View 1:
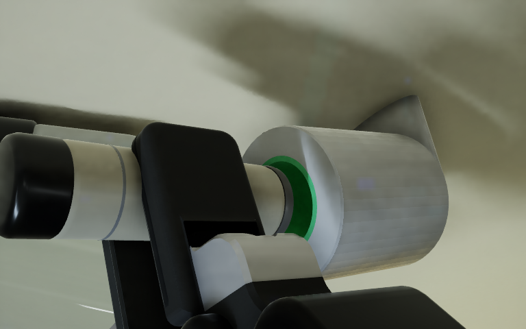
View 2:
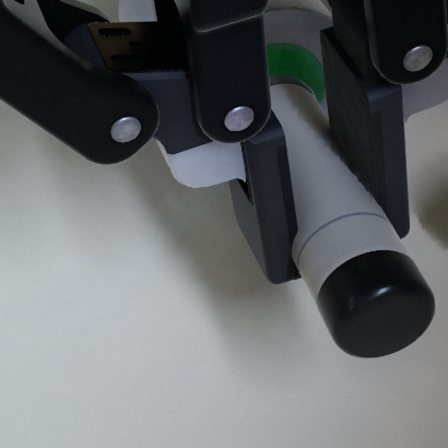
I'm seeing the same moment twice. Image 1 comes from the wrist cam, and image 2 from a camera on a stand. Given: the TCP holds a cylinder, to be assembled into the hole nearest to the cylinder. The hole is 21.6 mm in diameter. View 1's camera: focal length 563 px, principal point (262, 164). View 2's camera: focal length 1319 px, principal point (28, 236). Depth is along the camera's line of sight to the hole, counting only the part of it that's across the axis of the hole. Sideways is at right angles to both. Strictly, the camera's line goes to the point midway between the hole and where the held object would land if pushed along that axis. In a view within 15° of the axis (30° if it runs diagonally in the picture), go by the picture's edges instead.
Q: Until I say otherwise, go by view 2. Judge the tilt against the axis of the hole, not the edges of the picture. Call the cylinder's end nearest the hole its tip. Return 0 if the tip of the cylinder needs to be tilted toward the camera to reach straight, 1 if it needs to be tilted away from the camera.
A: 1

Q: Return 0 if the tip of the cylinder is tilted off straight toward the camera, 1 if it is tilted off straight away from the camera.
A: 0

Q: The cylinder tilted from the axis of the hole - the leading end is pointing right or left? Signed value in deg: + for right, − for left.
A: 3

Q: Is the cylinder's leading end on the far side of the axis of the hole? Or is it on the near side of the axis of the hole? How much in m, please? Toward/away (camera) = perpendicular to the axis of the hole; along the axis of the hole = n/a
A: Near side, 0.0011 m

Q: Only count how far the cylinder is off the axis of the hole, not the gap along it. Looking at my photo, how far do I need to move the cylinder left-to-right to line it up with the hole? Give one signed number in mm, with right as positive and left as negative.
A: +1.5 mm

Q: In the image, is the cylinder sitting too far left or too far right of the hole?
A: Left
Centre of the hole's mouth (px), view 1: (280, 205)
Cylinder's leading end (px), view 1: (268, 204)
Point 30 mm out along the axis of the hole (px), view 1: (177, 210)
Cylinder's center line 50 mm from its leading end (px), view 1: (59, 188)
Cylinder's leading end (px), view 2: (269, 111)
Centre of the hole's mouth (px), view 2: (268, 95)
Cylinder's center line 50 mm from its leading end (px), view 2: (364, 283)
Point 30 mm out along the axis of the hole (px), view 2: (324, 177)
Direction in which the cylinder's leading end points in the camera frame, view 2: [-0.19, -0.66, 0.72]
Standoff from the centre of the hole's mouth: 0.0059 m
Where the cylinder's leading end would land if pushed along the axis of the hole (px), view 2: (259, 96)
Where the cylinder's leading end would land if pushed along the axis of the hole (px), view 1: (286, 203)

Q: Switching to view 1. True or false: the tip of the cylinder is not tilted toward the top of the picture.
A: True
